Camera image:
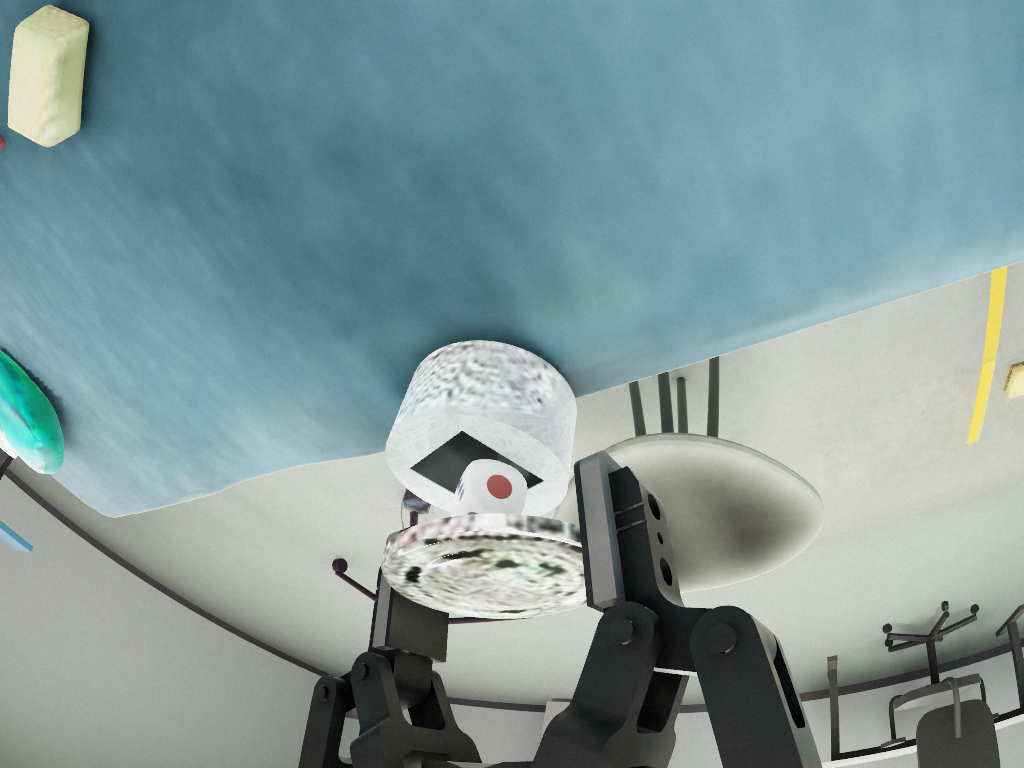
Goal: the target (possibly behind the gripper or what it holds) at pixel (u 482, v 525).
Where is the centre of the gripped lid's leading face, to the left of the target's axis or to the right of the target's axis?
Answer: right
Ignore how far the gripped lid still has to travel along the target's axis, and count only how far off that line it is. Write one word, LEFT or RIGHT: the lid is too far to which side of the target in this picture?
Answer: RIGHT
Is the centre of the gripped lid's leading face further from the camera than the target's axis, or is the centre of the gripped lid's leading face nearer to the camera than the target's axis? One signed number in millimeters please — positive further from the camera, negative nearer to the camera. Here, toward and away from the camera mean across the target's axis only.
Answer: -7
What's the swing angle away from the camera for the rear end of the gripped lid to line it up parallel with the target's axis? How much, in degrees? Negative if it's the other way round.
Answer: 1
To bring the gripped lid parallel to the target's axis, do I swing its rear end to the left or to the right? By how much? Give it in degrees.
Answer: 9° left
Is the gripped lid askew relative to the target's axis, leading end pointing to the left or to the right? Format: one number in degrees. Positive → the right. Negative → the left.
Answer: -9
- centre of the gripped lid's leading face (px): (500, 570)
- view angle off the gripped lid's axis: 67°
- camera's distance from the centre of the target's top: 14.7 cm
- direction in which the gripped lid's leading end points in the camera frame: [0.00, -0.72, 0.69]
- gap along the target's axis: 15 mm
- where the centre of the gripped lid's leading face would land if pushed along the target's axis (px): (510, 520)
